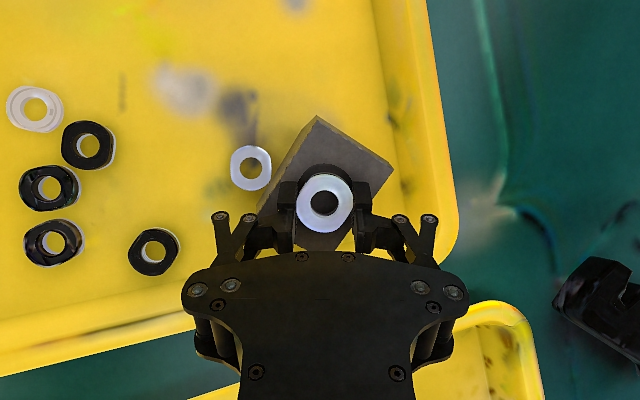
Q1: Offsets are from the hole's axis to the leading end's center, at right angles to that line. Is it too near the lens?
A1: No

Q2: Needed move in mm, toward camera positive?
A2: 2.1 mm

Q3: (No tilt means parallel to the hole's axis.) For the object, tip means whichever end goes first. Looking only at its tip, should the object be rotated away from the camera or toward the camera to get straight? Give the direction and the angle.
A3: Toward the camera, 8°
